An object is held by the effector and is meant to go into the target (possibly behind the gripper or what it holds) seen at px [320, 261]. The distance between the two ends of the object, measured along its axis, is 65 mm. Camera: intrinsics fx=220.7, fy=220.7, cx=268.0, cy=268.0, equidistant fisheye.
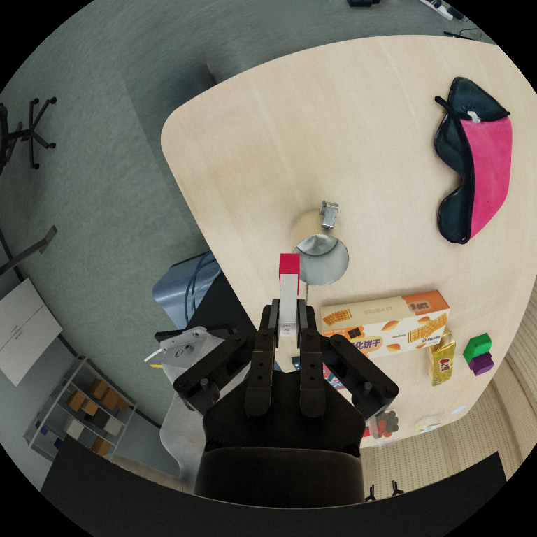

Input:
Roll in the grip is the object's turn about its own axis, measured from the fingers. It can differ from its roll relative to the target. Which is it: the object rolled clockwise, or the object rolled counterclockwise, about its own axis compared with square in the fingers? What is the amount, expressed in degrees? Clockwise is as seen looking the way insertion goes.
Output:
1° counterclockwise

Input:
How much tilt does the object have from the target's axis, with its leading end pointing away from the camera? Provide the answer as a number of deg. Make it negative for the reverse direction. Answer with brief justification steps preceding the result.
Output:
Leading end at [290, 265]
50 mm back along its center line: [288, 313]
If it were straight, that would be at [286, 297]
The difference has a component of 20.0 px farther from the camera
At about 0.96 px/mm, that's 20.0 / 0.96 = 20.8 mm
Its back end leans asin(20.8 / 50) = 25° that way, so its leading end points closer to the camera
Final answer: -25

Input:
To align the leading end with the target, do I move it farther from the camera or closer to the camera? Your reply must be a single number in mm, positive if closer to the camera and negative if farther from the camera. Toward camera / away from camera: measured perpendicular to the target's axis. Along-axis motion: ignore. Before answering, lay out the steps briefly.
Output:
Leading end at [290, 265], target at [320, 261]
Gap along the axis ≈ 21.2 mm
Pushed straight in, it lands at [291, 256]
Its miss has a component of 6.8 px closer to the camera
Scale that way ≈ 0.85 px/mm
Offset = 6.8 / 0.85 = 8.0 mm
Final answer: -8.0

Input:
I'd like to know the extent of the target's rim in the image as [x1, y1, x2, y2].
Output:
[291, 234, 348, 285]

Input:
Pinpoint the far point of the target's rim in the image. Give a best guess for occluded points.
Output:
[320, 285]

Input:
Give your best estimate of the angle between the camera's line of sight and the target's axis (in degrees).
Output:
28
